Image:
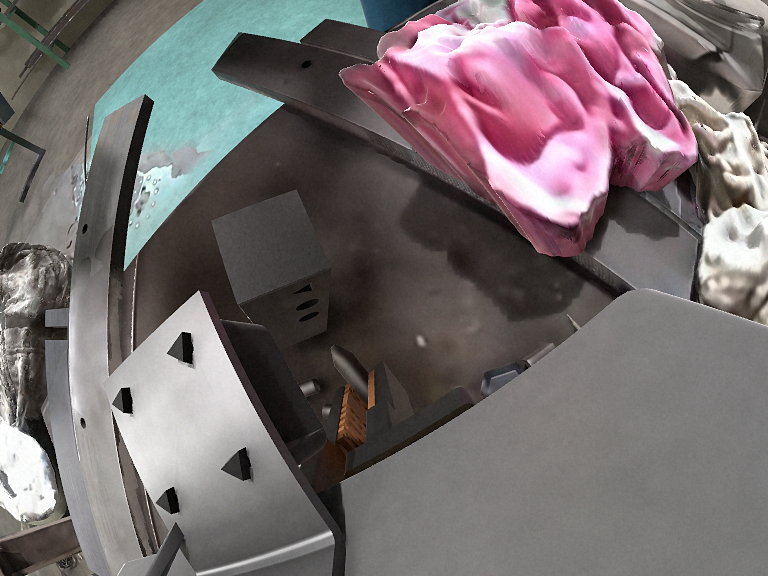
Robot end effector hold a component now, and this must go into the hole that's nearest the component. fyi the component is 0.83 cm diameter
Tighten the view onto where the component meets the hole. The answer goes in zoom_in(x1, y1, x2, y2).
zoom_in(250, 240, 430, 420)
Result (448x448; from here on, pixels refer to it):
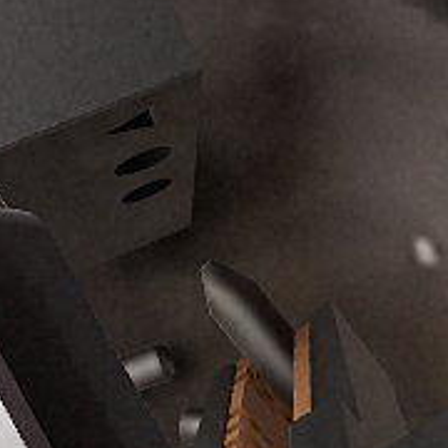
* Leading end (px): (207, 264)
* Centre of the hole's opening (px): (143, 161)
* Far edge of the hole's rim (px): (146, 168)
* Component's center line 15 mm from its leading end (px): (268, 341)
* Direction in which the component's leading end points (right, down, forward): [-0.58, -0.80, -0.15]
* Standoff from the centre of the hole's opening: 17 mm
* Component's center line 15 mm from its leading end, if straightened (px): (251, 358)
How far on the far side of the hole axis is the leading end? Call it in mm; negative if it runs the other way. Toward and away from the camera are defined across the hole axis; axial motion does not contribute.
+2
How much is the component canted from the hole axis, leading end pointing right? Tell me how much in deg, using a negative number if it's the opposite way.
-13
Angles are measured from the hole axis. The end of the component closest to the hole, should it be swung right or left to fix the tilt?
It should be swung right.
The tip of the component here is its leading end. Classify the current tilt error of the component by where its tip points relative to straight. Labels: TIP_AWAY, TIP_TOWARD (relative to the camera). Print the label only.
TIP_TOWARD
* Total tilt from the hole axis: 23°
